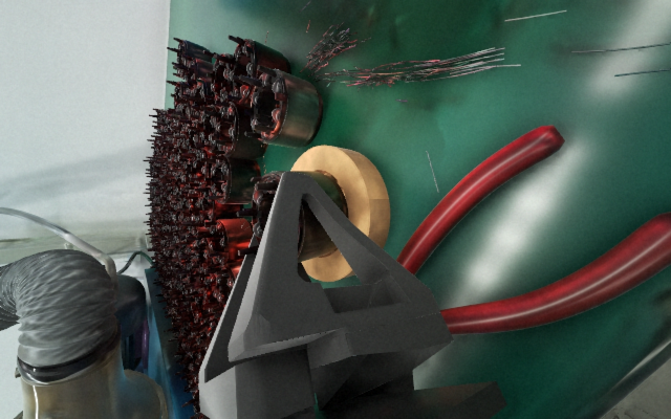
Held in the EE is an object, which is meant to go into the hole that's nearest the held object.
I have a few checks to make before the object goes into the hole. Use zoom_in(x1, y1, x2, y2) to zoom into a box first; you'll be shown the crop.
zoom_in(230, 120, 410, 300)
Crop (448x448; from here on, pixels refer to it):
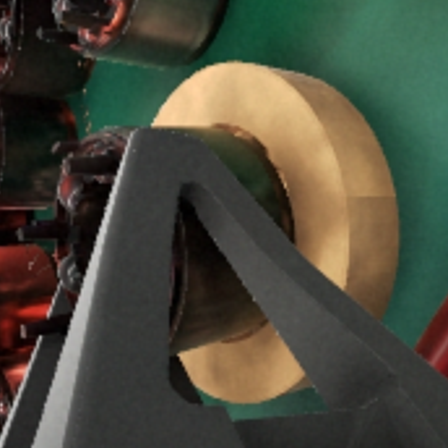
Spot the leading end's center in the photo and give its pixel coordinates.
(226, 230)
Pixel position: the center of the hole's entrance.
(216, 233)
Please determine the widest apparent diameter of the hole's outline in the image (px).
219 px
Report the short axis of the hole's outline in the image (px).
137 px
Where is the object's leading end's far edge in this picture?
(172, 233)
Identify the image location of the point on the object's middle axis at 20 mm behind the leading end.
(156, 240)
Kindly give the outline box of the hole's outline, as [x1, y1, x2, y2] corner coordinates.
[156, 123, 293, 342]
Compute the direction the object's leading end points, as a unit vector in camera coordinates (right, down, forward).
[0.73, -0.10, 0.68]
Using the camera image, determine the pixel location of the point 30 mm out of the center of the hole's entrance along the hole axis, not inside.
(109, 238)
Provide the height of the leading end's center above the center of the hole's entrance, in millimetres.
3 mm
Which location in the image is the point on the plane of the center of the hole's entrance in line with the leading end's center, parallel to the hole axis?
(235, 230)
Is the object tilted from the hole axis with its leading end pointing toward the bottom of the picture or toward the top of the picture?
Up
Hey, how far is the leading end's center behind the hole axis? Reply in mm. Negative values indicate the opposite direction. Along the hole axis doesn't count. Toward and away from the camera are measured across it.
-7
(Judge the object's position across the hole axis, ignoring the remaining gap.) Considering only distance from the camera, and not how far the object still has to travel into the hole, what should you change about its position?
Move it farther from the camera
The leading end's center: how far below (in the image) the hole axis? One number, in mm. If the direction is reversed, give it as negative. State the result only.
0
